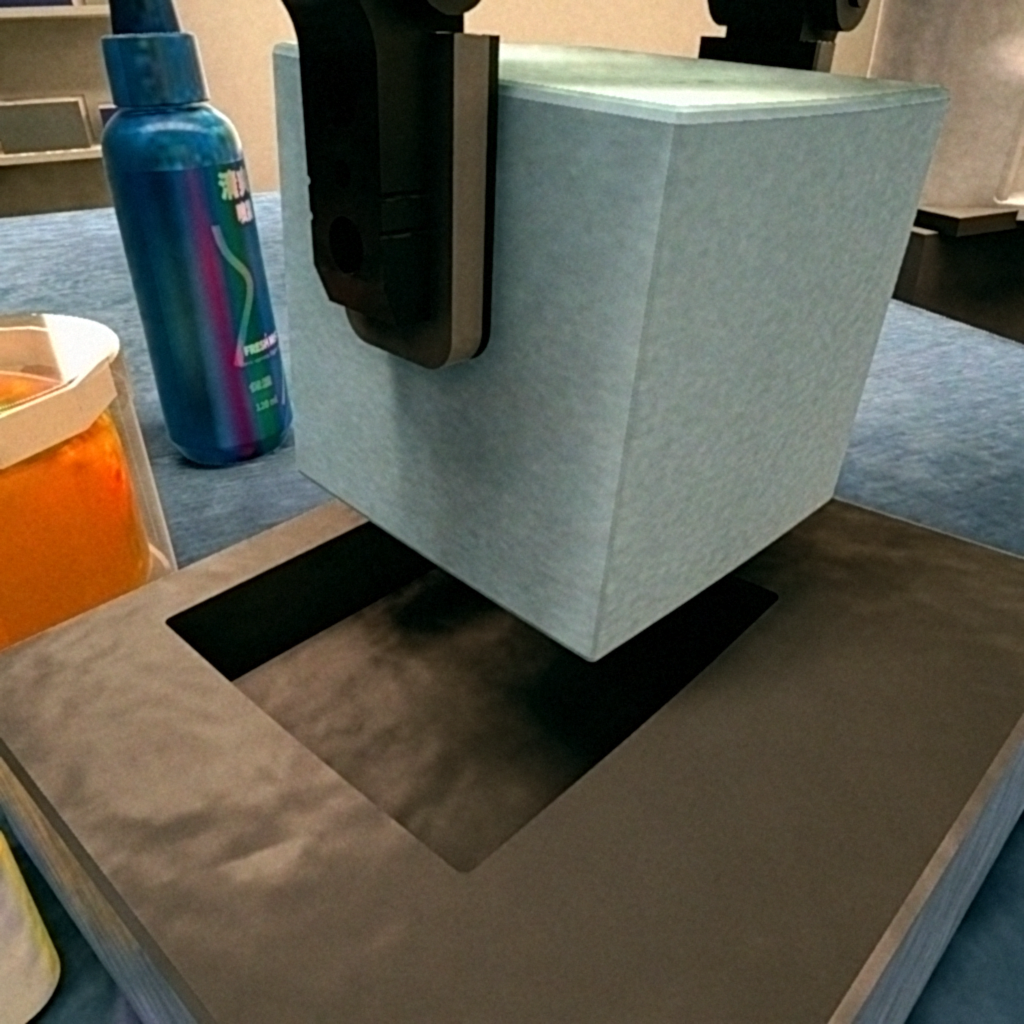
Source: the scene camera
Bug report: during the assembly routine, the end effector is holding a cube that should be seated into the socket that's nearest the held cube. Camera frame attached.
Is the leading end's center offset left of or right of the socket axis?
Right

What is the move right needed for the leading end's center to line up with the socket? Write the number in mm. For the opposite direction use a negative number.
-17.8

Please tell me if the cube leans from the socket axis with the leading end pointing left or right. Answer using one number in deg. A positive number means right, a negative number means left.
-5.8

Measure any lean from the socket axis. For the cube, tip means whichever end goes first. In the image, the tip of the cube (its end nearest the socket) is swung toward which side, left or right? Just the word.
left

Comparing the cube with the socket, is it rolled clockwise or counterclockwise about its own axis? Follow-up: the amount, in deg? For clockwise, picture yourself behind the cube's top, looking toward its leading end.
Clockwise, 0.6 deg

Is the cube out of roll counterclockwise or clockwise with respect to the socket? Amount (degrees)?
Clockwise, 0.6 deg

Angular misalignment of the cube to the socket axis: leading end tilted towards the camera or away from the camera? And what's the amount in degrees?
Away, 1.3 deg

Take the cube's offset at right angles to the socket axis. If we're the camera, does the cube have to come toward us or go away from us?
toward us

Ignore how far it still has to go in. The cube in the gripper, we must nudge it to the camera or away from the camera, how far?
To the camera, 19.1 mm.

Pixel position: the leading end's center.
(566, 488)

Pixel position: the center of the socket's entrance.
(471, 610)

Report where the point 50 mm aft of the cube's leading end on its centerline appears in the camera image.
(596, 207)

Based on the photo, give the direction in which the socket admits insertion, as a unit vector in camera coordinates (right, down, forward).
[0.04, 0.87, 0.49]

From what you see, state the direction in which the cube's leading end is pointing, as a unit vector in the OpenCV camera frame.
[-0.06, 0.86, 0.51]

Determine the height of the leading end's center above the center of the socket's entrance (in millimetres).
12.8 mm

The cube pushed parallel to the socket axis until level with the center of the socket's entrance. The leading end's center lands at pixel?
(566, 548)
